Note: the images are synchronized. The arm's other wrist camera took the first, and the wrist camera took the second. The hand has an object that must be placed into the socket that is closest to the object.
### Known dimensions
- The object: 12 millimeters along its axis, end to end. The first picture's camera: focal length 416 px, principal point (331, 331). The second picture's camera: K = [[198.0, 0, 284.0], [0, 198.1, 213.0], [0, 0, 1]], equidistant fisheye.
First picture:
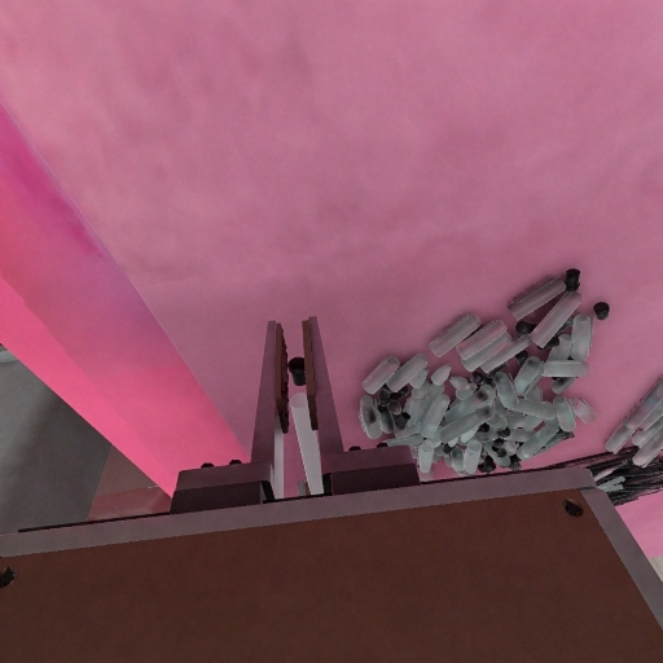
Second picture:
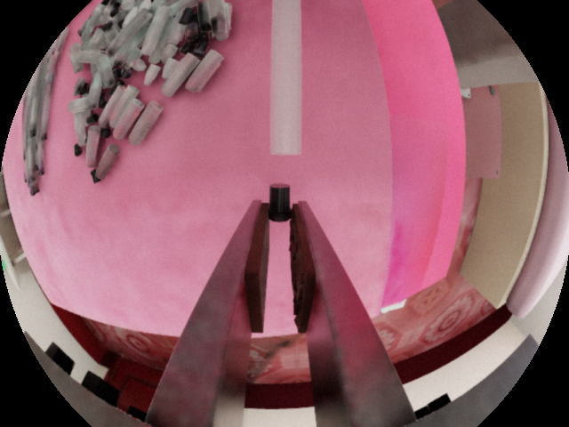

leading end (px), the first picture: (300, 380)
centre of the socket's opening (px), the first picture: (299, 400)
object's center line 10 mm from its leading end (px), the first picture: (297, 365)
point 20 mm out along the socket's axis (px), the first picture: (294, 371)
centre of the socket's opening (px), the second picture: (285, 153)
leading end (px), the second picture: (279, 185)
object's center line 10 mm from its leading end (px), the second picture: (279, 213)
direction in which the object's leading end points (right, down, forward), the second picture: [0.01, -0.93, -0.36]
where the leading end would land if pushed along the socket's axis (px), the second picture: (279, 153)
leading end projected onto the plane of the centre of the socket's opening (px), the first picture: (303, 395)

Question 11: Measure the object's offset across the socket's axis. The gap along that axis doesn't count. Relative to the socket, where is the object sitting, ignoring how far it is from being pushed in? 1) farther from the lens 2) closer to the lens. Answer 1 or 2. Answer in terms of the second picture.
1

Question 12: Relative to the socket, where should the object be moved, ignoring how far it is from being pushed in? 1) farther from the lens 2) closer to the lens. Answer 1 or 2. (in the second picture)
2

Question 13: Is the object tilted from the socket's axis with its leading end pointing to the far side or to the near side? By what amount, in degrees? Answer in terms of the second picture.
0°

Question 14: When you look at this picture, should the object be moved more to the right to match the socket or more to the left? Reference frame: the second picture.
right
